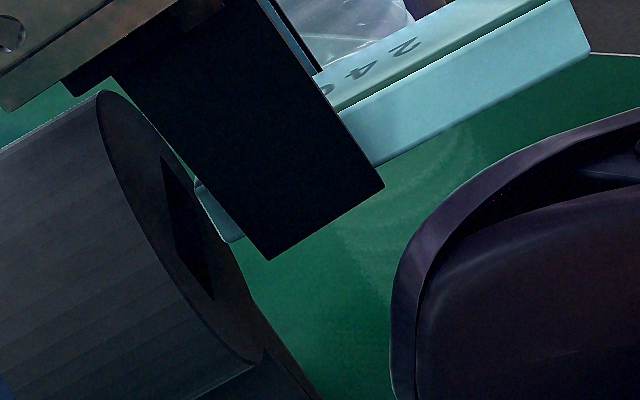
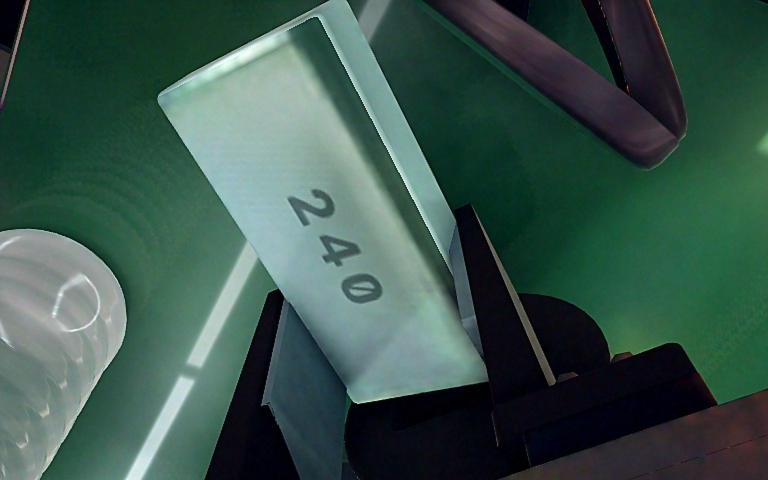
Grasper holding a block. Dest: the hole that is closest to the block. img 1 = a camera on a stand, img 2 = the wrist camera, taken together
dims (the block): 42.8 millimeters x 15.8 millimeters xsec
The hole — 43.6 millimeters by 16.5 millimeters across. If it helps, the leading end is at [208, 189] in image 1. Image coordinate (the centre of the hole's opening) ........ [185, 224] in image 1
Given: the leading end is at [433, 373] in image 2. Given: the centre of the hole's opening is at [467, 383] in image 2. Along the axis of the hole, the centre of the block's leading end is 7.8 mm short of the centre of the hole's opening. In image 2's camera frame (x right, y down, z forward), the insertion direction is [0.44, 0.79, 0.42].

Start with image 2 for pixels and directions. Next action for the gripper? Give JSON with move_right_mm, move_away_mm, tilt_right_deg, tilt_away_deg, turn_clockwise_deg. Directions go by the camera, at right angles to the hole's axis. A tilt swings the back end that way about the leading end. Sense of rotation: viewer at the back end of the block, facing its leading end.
{"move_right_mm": 6.4, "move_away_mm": -0.2, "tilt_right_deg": 0, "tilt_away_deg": -2, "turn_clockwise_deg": -16}
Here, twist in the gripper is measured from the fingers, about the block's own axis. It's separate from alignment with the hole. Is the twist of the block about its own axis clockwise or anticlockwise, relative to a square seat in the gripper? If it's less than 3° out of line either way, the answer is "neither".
Clockwise
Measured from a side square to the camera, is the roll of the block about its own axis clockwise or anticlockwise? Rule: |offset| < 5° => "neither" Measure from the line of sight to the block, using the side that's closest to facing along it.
Clockwise
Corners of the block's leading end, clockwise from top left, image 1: [193, 138], [224, 190], [225, 248], [190, 189]
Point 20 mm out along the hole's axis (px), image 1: [260, 182]
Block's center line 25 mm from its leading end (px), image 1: [303, 139]
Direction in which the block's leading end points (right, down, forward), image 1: [-0.88, 0.46, 0.07]
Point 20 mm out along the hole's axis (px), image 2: [435, 325]
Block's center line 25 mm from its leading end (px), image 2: [388, 296]
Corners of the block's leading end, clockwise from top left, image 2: [371, 366], [516, 337], [508, 381], [353, 407]
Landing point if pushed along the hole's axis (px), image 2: [445, 394]
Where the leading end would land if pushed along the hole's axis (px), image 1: [180, 206]
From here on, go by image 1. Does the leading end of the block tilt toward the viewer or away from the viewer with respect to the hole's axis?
Toward
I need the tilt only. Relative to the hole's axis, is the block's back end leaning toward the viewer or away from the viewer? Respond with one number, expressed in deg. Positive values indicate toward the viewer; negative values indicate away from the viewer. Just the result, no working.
-2
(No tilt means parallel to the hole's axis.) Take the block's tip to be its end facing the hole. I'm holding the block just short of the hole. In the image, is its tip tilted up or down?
Up
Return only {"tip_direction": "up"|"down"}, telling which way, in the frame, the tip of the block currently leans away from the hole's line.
{"tip_direction": "up"}
